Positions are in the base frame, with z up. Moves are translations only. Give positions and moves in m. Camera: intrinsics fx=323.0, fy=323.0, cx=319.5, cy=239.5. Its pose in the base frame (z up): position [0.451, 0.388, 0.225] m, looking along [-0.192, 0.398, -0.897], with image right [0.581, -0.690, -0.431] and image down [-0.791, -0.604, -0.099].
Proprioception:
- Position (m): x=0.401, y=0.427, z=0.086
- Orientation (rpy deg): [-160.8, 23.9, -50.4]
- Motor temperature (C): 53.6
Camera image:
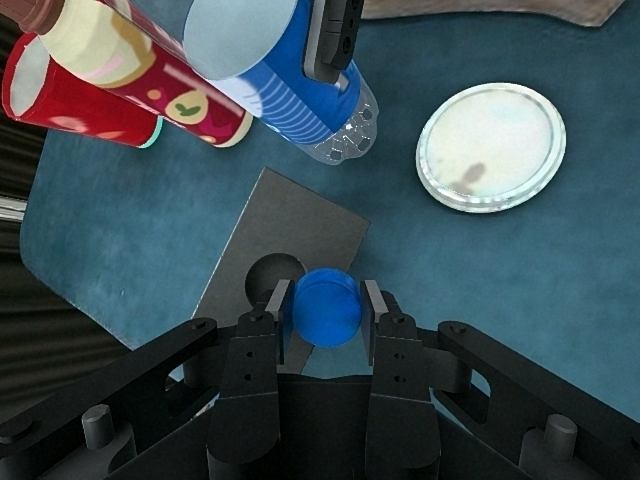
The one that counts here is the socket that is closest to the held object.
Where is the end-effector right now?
x=0.401, y=0.427, z=0.086
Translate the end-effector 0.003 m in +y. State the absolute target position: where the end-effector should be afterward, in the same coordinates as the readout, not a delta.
x=0.401, y=0.430, z=0.086
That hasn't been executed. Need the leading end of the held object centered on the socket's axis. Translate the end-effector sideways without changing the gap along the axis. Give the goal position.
x=0.393, y=0.440, z=0.100
